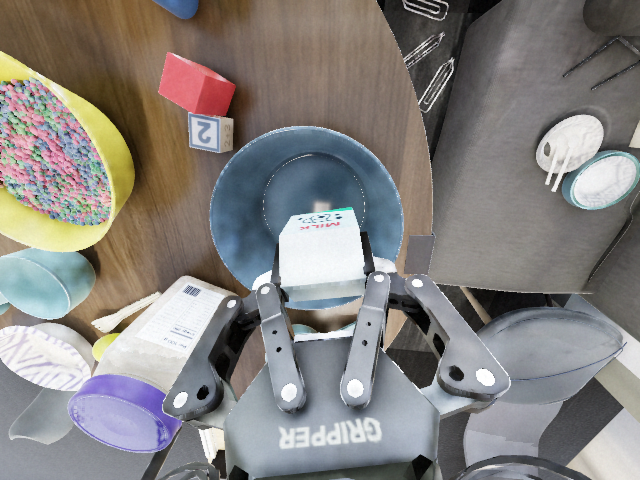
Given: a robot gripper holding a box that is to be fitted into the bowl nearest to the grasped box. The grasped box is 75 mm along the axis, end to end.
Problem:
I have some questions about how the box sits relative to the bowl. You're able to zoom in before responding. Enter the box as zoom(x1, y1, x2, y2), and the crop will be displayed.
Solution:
zoom(170, 20, 540, 390)
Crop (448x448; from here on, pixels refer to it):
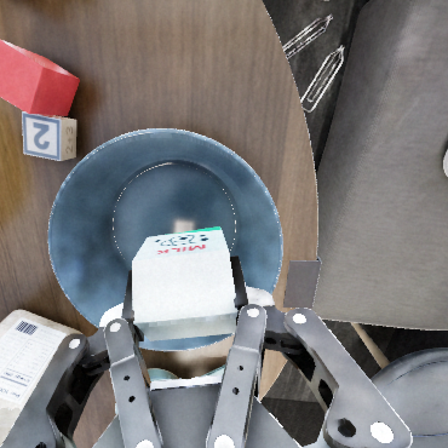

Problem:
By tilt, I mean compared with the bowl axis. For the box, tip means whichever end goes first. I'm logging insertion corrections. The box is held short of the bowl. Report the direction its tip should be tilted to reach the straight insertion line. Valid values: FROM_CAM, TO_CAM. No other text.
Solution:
TO_CAM

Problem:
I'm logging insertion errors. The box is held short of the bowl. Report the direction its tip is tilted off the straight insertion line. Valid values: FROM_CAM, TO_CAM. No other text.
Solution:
FROM_CAM
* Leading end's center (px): (188, 265)
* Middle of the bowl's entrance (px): (162, 258)
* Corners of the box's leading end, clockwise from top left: (146, 237), (220, 225), (228, 291), (160, 300)
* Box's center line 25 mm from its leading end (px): (187, 278)
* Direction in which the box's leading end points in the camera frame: [0.06, -0.35, 0.94]
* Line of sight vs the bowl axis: 25°
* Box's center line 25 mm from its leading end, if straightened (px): (186, 281)
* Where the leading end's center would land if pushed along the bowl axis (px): (189, 262)
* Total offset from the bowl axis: 20 mm
